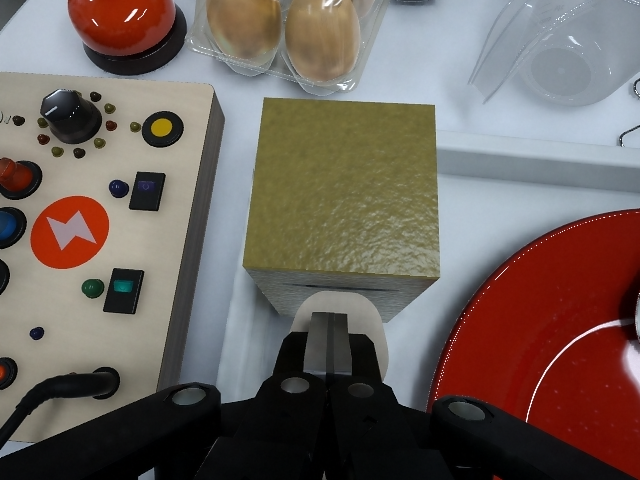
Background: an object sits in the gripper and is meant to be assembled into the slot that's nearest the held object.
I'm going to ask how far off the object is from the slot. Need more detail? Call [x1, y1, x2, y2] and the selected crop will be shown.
[250, 190, 460, 400]
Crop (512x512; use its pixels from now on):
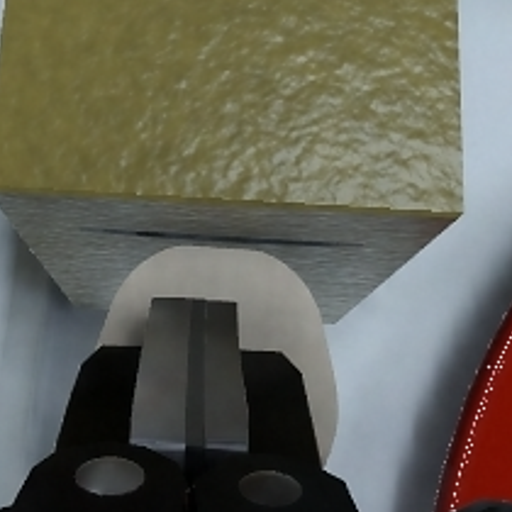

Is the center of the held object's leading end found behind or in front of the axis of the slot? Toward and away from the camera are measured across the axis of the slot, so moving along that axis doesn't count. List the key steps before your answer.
Leading end at (219, 248), slot at (220, 238)
Gap along the axis ≈ 2.5 mm
Pushed straight in, it lands at (220, 230)
Its miss has a component of 8.9 px toward the viewer
Scale that way ≈ 1.55 px/mm
Offset = 8.9 / 1.55 = 5.7 mm
So: In front

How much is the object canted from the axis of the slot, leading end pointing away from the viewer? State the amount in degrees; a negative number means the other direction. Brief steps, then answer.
If it were straight, the object would be seen about 79° from end-on
It's seen about 78° from end-on
Its tail end leans 79 - 78 = 1° toward the viewer, so its leading end points away from the viewer
So: 1

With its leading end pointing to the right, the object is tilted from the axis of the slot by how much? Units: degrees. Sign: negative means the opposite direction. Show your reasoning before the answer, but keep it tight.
Leading end at (219, 248)
10 mm back along its center line: (215, 325)
If it were straight, that would be at (216, 325)
The difference has a component of 0.9 px to the left
At about 7.76 px/mm, that's 0.9 / 7.76 = 0.1 mm
Its tail end leans asin(0.1 / 10) = 1° that way, so its leading end points to the right
So: 1

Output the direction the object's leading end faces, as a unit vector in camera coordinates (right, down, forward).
[0.07, -0.94, 0.32]
